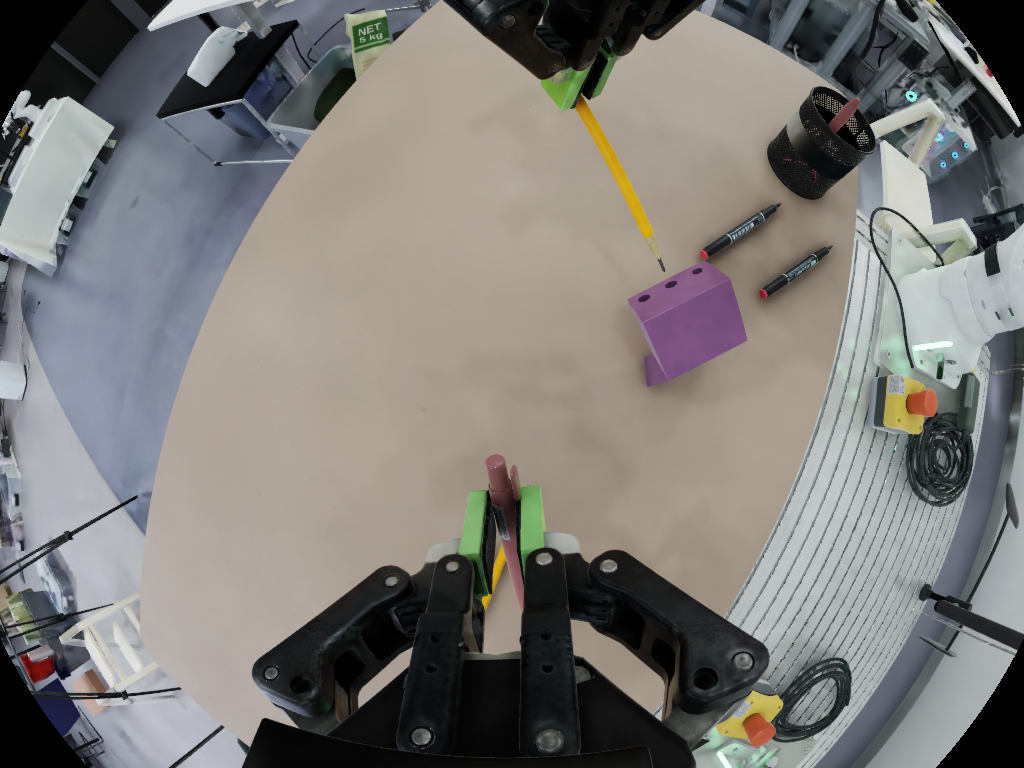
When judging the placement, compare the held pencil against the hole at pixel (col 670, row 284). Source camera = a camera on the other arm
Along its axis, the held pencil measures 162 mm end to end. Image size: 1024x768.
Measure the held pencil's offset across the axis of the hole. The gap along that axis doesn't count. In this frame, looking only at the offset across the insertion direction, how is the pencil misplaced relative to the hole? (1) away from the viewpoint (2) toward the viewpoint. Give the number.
2

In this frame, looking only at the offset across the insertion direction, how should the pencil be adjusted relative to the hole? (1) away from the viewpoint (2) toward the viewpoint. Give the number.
1
